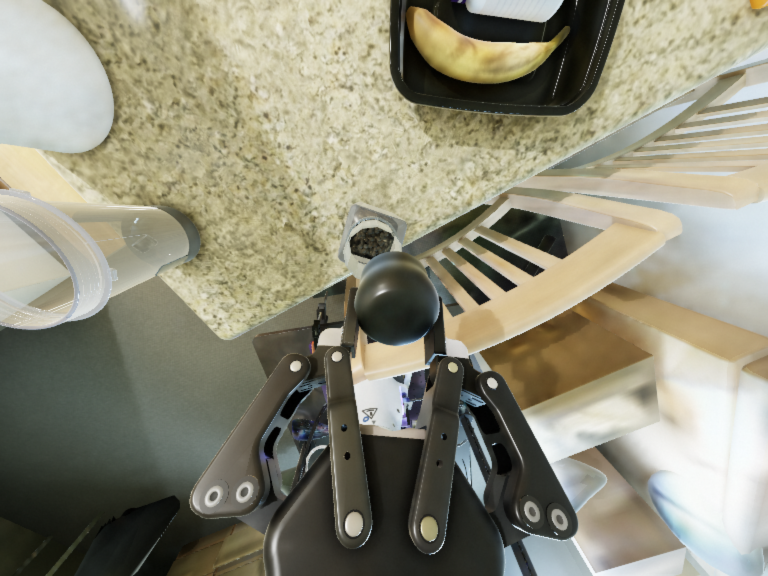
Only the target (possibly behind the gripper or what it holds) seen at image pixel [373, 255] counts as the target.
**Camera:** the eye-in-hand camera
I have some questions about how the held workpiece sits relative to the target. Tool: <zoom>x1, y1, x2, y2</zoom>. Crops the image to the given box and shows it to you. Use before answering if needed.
<zoom>310, 200, 490, 380</zoom>
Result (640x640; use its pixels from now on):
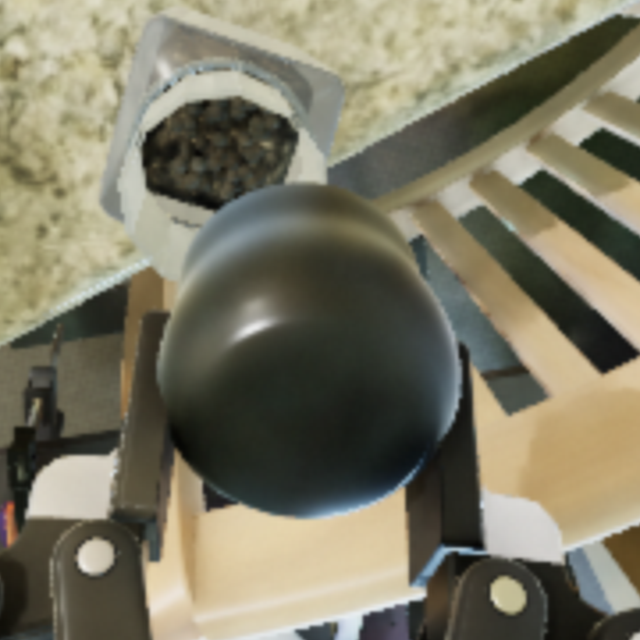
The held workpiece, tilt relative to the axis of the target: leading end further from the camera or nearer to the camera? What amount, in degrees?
Nearer, 9°
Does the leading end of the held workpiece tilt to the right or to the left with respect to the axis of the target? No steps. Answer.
Right
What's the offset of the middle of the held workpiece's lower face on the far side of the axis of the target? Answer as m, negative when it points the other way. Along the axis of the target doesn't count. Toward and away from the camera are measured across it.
+0.0202
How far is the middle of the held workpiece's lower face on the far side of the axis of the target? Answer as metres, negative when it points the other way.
+0.0202
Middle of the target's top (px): [224, 196]
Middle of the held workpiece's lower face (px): [298, 294]
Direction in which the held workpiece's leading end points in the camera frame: [-0.02, -0.51, 0.86]
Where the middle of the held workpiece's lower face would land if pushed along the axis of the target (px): [294, 282]
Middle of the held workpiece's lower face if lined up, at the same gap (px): [224, 205]
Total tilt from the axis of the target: 10°
